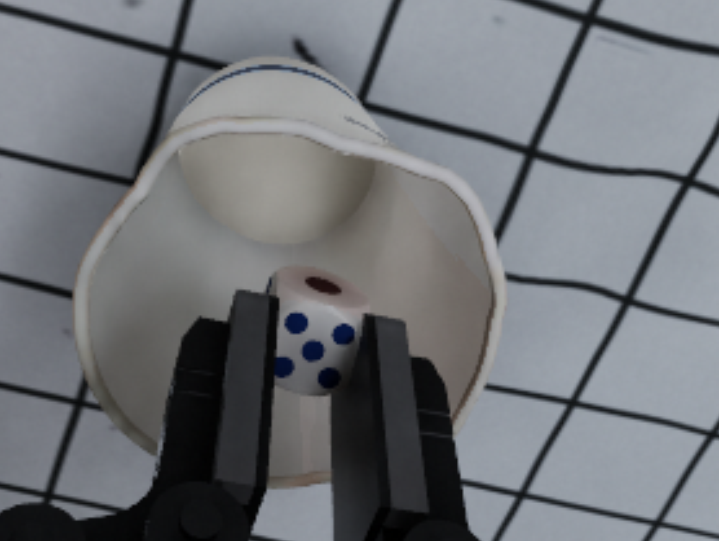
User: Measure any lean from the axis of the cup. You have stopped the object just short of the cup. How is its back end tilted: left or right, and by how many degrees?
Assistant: Right, 3°

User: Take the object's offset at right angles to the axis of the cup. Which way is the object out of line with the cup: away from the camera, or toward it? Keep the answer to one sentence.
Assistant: It is out of line toward the camera.

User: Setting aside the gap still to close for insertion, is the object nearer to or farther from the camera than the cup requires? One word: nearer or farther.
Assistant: nearer

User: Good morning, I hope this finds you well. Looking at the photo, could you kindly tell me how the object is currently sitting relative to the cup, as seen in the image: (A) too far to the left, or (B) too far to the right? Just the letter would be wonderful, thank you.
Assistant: B

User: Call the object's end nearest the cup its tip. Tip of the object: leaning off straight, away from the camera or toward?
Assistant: Away
